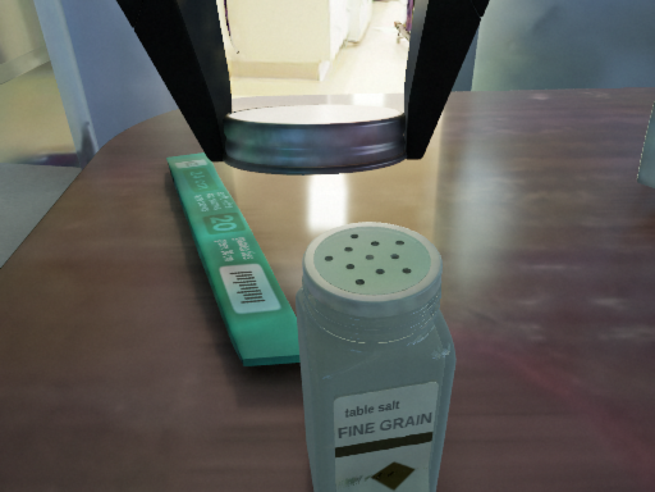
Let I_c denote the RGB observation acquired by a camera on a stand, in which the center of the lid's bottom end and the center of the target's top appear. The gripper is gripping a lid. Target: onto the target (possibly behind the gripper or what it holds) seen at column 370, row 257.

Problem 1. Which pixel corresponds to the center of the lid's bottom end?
(315, 156)

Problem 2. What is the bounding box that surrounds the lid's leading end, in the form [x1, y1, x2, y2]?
[222, 142, 407, 176]

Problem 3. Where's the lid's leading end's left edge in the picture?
(224, 157)

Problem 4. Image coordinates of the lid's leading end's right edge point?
(408, 156)

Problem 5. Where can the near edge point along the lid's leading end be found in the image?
(310, 176)

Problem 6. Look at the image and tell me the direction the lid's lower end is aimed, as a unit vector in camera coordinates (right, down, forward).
[0.01, 0.94, 0.33]

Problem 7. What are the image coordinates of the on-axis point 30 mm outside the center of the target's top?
(373, 158)

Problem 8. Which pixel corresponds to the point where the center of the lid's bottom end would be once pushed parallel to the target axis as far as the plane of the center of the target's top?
(319, 263)

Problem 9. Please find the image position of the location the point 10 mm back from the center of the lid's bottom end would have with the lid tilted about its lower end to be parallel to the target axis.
(314, 117)

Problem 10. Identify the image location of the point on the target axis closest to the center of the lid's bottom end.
(373, 151)

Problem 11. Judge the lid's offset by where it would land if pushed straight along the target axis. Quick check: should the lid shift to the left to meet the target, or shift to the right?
It should shift to the right.

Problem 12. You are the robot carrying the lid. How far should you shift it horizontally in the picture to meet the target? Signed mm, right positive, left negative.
+14.2 mm

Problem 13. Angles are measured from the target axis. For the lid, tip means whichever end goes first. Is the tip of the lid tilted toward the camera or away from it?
toward

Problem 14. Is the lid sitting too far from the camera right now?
No

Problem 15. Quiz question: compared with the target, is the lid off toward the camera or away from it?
Toward it

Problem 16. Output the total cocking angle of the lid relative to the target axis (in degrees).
15
